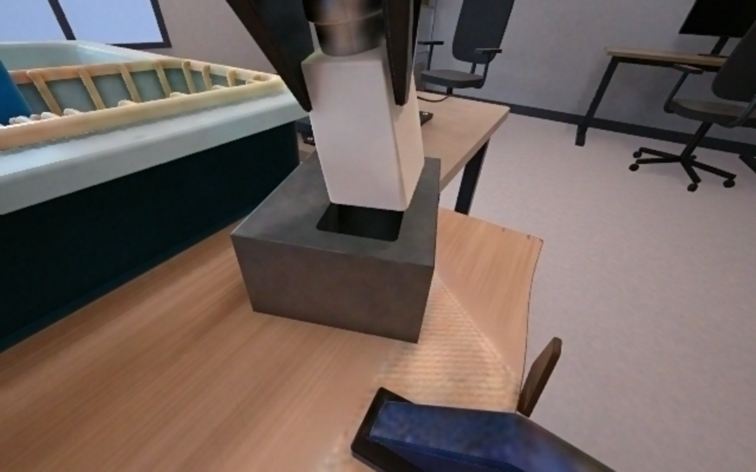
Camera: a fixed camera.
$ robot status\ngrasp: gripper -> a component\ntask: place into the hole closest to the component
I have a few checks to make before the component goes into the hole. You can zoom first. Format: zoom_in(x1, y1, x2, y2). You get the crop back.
zoom_in(180, 0, 510, 330)
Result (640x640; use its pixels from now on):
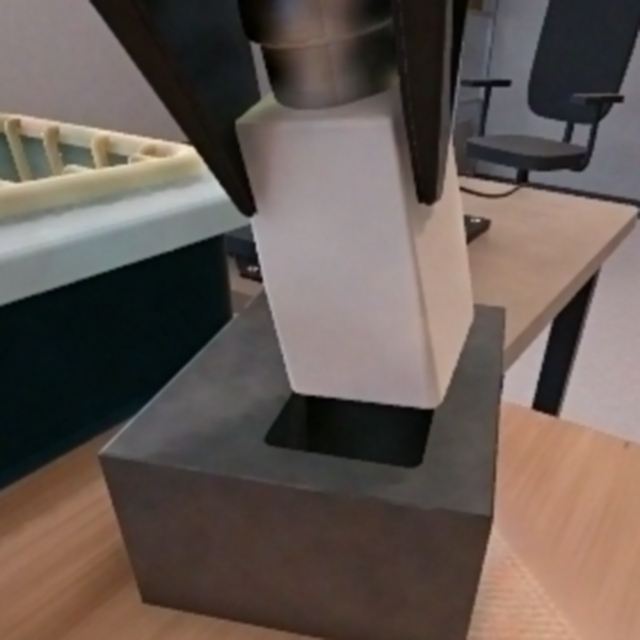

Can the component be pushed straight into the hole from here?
Not yet. Tilt the component's rear end 11° right and 11° away from the camera, pivoting on its lower end. Turn it 8° counterclockwise, as seen from its rear end. Shift the component 6 mm left and 2 mm toward the camera. Then slide it straight in.

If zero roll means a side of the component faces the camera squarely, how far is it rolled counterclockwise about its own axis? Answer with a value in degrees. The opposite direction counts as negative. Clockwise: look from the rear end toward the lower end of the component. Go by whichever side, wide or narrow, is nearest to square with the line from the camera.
-24

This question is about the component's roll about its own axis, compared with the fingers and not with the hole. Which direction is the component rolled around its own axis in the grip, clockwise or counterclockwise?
Clockwise
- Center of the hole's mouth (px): [357, 413]
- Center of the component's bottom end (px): [386, 352]
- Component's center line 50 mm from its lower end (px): [345, 123]
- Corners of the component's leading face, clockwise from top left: [343, 304], [476, 313], [440, 412], [288, 394]
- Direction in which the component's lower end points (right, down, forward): [0.15, 0.66, 0.73]
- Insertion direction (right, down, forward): [-0.05, 0.80, 0.60]
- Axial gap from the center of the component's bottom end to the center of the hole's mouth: 16 mm
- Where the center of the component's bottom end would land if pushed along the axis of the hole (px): [382, 410]
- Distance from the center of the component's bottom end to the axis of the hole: 7 mm
